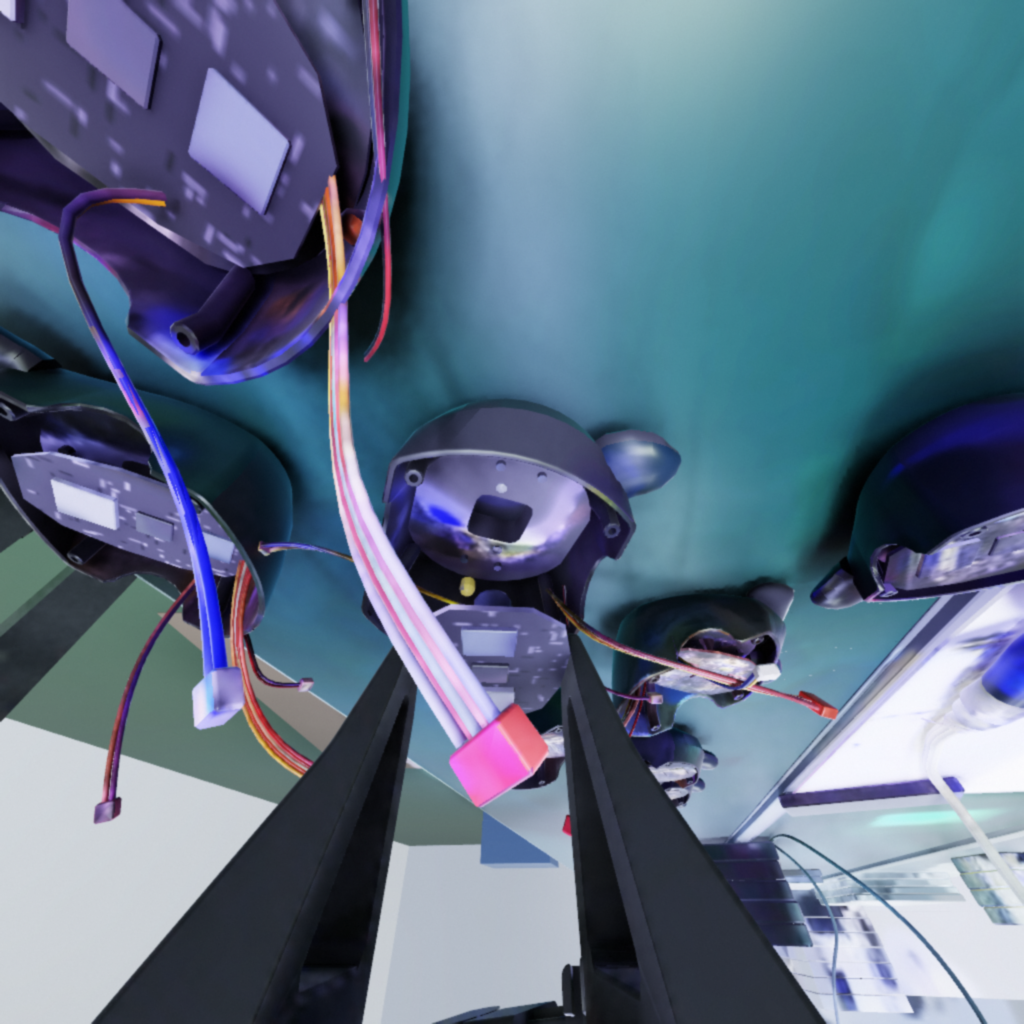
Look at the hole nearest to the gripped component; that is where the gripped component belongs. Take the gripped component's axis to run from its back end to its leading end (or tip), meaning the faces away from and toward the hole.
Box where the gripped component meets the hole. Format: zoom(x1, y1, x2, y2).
zoom(310, 450, 610, 750)
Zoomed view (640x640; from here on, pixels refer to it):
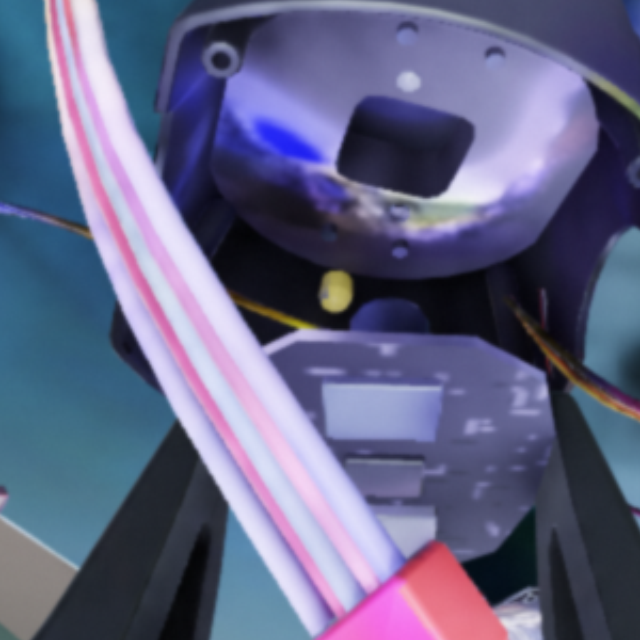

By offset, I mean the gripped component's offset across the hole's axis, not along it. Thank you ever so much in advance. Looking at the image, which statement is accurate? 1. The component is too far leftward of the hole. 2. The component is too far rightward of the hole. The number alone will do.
1

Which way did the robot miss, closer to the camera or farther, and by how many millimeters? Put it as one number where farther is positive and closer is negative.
+9.0 mm

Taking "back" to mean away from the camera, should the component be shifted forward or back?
forward

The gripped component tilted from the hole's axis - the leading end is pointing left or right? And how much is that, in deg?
1° left

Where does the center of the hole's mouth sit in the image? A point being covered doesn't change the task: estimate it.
(403, 149)

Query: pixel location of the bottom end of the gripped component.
(390, 317)

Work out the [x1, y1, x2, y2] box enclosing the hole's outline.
[328, 88, 483, 203]

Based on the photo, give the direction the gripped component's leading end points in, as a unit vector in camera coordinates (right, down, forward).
[0.00, -0.68, 0.74]

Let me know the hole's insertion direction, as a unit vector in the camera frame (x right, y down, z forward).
[0.01, -0.67, 0.74]

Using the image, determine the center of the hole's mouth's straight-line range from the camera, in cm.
13.5 cm

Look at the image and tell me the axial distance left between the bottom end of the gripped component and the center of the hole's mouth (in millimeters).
27.7

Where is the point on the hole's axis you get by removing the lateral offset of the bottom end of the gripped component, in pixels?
(397, 281)
